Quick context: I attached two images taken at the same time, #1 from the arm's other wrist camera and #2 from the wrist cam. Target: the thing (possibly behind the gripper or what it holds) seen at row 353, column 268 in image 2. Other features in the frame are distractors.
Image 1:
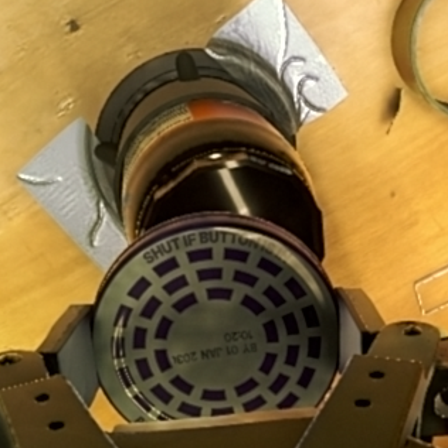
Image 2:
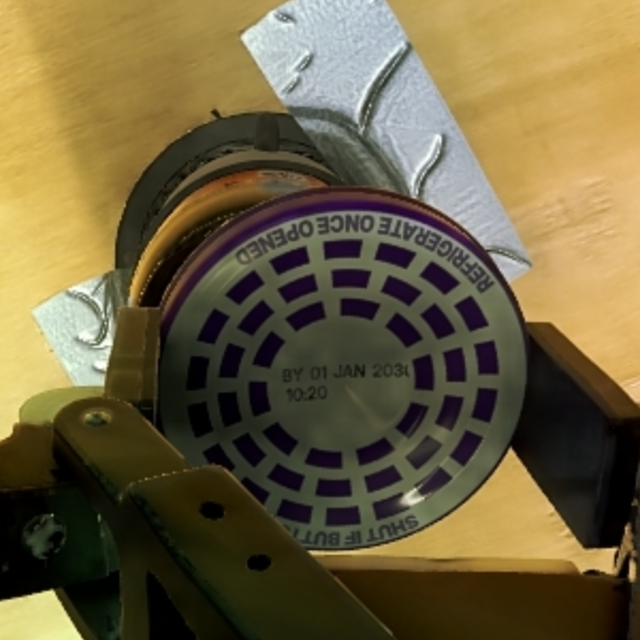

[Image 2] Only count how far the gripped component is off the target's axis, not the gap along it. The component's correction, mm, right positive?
-11.1 mm
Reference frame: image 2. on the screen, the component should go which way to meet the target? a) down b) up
a
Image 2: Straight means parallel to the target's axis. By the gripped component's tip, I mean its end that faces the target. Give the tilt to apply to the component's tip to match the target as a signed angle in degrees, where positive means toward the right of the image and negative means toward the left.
+5°
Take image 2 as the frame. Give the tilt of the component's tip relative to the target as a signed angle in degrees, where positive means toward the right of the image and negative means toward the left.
-5°
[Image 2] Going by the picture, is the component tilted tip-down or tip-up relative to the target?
tip-up
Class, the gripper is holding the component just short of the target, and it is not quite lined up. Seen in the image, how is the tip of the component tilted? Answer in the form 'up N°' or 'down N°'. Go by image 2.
up 10°
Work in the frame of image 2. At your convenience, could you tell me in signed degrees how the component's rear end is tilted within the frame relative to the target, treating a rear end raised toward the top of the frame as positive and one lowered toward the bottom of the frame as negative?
-10°
